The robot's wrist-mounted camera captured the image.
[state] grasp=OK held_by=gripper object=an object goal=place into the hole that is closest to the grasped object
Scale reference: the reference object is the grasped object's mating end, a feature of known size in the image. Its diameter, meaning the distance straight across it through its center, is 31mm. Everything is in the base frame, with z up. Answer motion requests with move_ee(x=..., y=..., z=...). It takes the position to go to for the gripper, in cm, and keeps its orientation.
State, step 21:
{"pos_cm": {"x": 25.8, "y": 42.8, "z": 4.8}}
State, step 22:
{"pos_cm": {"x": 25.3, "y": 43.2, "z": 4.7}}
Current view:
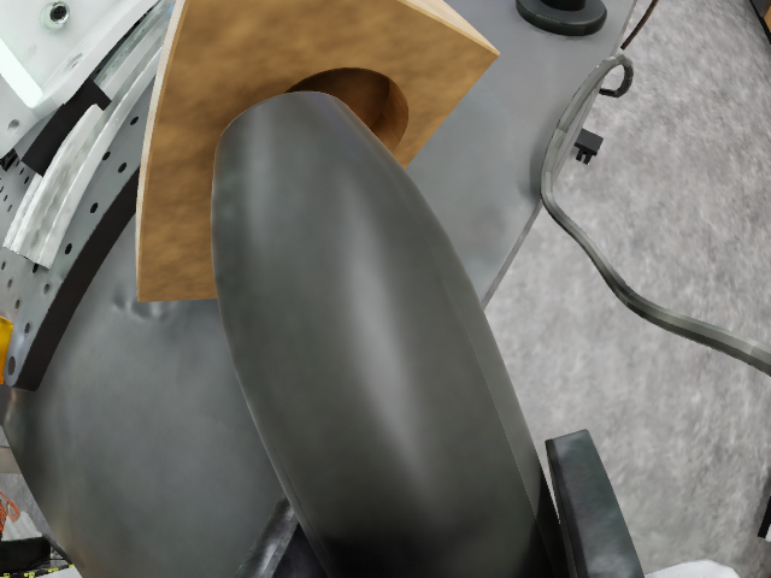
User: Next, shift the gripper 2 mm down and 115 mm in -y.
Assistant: move_ee(x=25.3, y=31.7, z=4.5)
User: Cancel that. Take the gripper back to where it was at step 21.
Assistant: move_ee(x=25.8, y=42.8, z=4.8)
